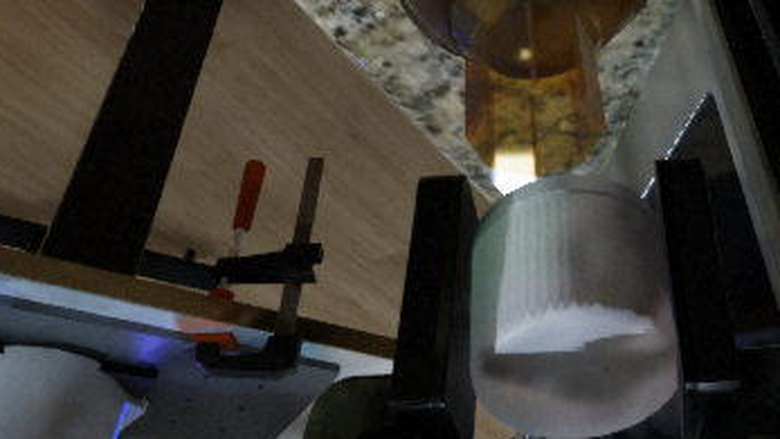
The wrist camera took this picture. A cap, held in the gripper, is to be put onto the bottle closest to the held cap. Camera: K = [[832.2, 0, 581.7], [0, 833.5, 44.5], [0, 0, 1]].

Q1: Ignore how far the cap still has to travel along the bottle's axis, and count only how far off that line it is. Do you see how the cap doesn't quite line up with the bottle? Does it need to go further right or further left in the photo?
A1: It needs to go further left.
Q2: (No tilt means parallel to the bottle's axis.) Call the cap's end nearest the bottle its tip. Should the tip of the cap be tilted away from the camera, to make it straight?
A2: No
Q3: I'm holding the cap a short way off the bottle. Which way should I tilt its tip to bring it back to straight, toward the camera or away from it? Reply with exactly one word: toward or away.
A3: toward
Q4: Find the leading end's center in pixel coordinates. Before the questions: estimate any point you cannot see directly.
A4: [567, 243]
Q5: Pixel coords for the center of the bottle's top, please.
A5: [536, 133]
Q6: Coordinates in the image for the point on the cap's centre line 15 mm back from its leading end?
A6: [575, 322]
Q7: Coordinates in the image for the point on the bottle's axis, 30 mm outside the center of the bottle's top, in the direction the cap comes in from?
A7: [549, 278]
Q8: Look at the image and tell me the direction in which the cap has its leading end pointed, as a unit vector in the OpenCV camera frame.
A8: [-0.10, -0.57, 0.82]
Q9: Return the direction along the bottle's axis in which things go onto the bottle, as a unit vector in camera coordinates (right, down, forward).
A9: [-0.11, -0.68, 0.73]
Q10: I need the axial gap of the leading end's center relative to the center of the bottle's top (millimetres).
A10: 25
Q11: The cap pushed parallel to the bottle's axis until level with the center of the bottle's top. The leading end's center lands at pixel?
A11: [554, 129]
